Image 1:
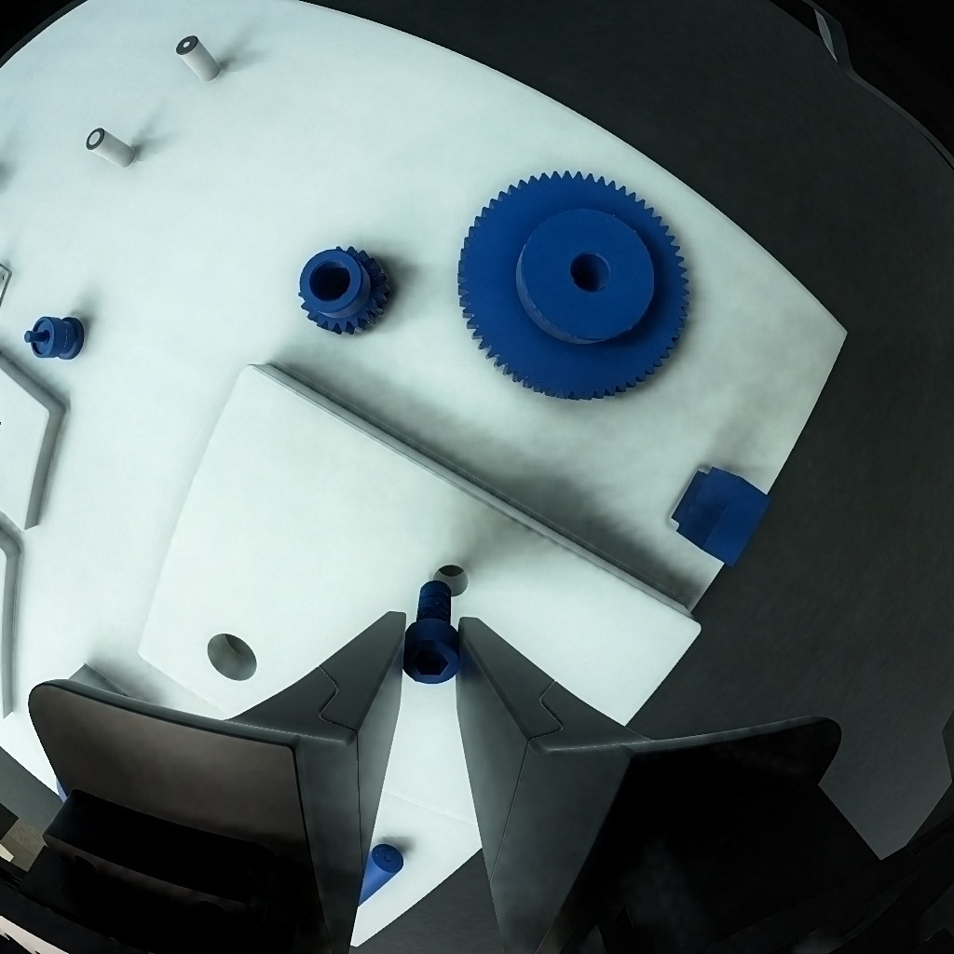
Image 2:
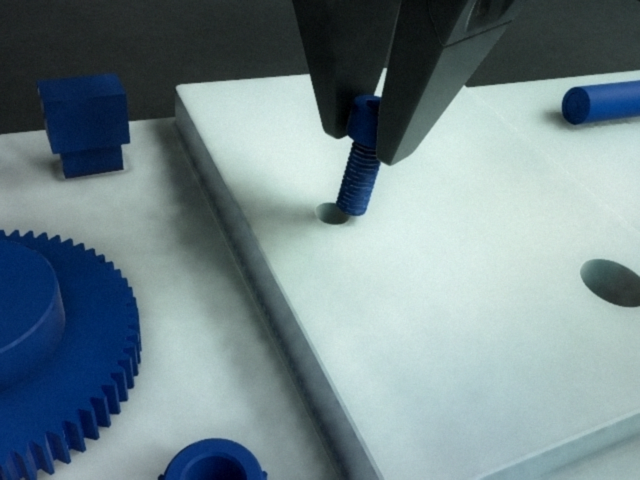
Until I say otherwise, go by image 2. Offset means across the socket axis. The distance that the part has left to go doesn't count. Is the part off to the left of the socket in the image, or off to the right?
It's off to the right.
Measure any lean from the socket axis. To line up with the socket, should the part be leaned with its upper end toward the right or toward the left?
Its upper end should be leaned toward the left.
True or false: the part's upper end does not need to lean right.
true
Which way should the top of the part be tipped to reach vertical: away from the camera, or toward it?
toward
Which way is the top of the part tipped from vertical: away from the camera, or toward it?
away
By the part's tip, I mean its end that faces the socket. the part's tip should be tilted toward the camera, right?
no
